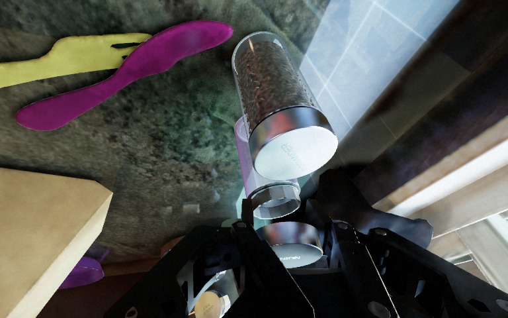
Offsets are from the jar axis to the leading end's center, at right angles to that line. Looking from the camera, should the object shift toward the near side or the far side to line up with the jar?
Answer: Far side
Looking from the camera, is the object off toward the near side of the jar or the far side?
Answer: Near side
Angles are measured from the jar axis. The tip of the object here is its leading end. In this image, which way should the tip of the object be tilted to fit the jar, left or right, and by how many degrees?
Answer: Left, 7 degrees
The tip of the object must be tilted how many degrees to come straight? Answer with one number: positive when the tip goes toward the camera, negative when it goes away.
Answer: +8°
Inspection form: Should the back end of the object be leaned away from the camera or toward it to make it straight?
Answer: The back end should be leaned 8° away from the camera.
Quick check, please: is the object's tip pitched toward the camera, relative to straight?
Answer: No
